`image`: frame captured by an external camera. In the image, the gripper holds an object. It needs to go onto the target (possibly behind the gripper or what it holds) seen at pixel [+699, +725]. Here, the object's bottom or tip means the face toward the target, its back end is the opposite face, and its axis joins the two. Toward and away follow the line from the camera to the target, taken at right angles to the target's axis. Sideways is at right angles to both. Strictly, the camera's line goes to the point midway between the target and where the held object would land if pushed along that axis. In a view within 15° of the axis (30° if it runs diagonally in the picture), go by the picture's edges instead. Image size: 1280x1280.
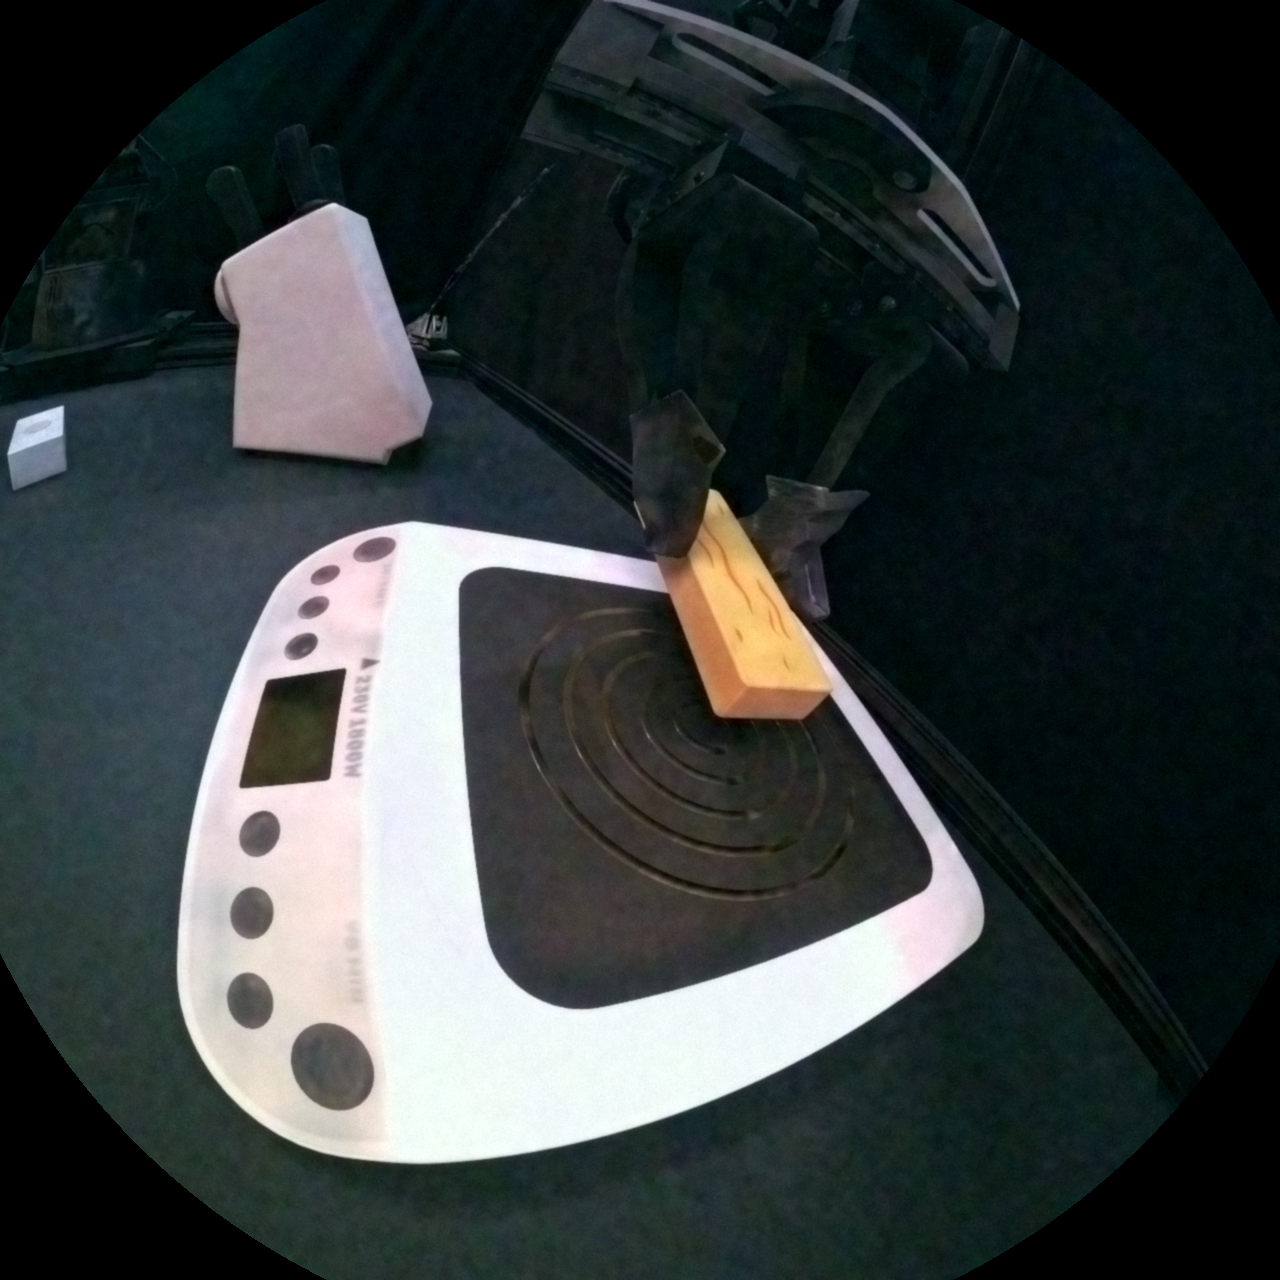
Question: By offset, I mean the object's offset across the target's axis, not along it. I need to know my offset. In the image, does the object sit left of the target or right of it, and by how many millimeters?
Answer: Left of it, 15 mm

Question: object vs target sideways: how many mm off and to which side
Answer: 15 mm, left

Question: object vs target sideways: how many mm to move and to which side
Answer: 15 mm, right

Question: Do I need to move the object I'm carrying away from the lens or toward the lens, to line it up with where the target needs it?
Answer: I need to move it toward the lens.

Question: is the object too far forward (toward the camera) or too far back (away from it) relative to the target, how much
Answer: too far back, 21 mm

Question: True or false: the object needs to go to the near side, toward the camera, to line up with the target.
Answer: True

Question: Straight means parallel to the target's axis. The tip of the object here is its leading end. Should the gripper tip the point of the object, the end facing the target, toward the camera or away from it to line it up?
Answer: Toward the camera

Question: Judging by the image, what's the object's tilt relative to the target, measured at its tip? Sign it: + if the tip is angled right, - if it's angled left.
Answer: -5.0°
